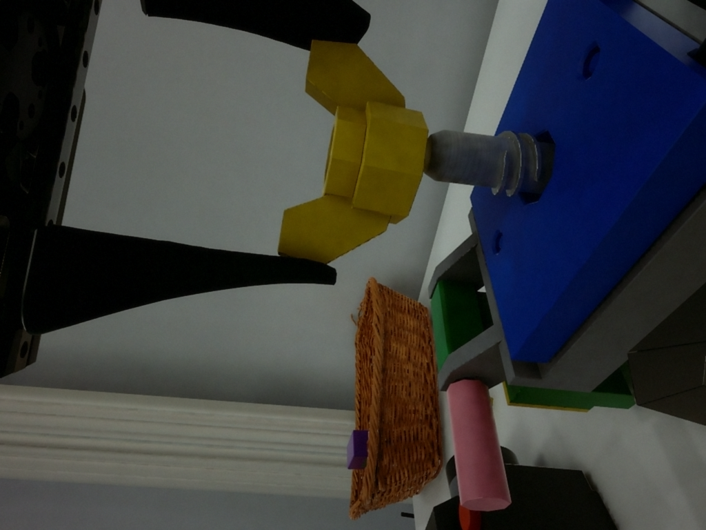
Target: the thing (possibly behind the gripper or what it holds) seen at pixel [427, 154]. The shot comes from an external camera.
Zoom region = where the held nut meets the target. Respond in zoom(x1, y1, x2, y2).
zoom(250, 90, 470, 310)
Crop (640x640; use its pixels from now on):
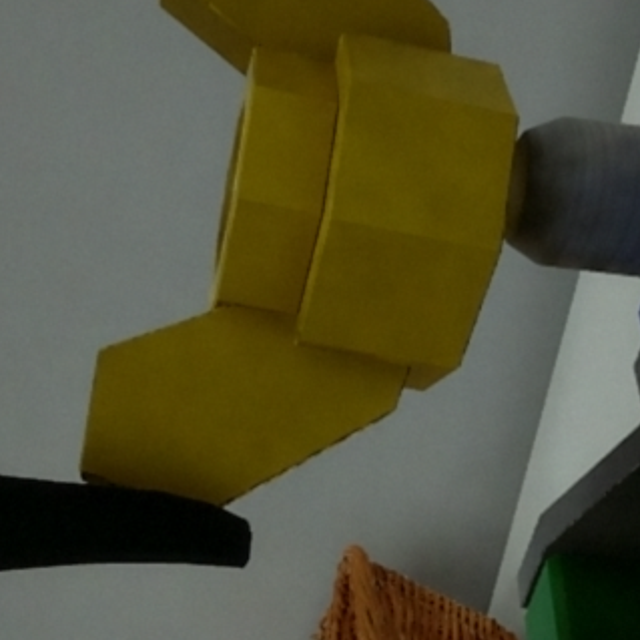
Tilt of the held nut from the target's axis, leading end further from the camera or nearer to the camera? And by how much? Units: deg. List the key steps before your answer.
If it were straight, the held nut would be seen about 81° from end-on
It's seen about 77° from end-on
Its back end leans 81 - 77 = 4° nearer to the camera, so its leading end points further from the camera
So: 4 degrees further
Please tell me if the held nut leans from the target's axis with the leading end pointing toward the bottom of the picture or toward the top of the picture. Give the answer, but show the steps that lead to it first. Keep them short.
Leading end at [464, 235]
30 mm back along its center line: [202, 183]
If it were straight, that would be at [200, 202]
The difference has a component of 19.7 px toward the top of the picture
At about 9.33 px/mm, that's 19.7 / 9.33 = 2.1 mm
Its back end leans asin(2.1 / 30) = 4° that way, so its leading end points toward the bottom of the picture
So: down
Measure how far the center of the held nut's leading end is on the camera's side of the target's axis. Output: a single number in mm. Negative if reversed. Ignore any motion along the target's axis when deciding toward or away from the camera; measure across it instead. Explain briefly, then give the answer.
Leading end at [464, 235], target at [514, 187]
Gap along the axis ≈ 4.1 mm
Pushed straight on, it lands at [500, 239]
Its miss has a component of 5.7 px further from the camera
Scale that way ≈ 1.75 px/mm
Offset = 5.7 / 1.75 = 3.3 mm
So: -3.3
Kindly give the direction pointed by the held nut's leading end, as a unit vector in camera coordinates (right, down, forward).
[0.98, 0.16, 0.14]
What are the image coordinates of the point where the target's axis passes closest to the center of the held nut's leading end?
[477, 183]
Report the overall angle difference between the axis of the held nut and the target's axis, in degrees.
6
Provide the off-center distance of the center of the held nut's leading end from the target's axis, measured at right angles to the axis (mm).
6.6
